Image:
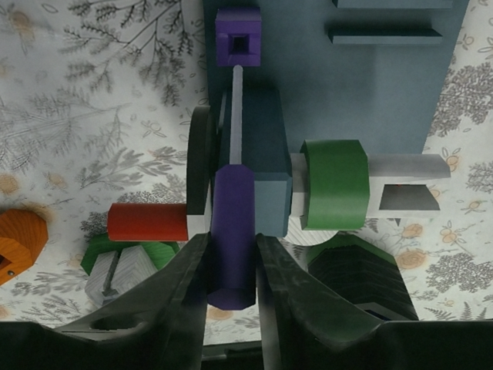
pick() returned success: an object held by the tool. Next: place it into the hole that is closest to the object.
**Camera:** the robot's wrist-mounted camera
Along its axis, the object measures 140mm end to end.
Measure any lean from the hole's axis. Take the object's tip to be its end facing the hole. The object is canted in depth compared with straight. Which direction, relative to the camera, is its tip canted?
Toward the camera
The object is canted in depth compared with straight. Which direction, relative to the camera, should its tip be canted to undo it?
Away from the camera
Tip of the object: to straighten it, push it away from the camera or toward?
Away
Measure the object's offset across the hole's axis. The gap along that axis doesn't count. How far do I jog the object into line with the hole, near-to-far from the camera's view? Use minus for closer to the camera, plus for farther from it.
-8 mm
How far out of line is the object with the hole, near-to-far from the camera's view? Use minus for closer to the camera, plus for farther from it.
+8 mm
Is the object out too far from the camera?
Yes
